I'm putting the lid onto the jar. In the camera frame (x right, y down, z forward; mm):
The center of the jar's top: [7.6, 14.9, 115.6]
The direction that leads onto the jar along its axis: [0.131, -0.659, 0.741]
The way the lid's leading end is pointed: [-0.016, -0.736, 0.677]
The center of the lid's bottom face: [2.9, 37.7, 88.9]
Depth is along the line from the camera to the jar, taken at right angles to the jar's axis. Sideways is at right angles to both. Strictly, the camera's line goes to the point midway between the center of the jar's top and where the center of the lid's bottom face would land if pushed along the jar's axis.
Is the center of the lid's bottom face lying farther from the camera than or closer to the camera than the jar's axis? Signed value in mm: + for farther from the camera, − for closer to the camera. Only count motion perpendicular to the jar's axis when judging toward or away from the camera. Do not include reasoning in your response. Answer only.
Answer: -1

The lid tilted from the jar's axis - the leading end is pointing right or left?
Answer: left

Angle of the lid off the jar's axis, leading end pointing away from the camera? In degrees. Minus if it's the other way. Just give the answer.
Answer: -6
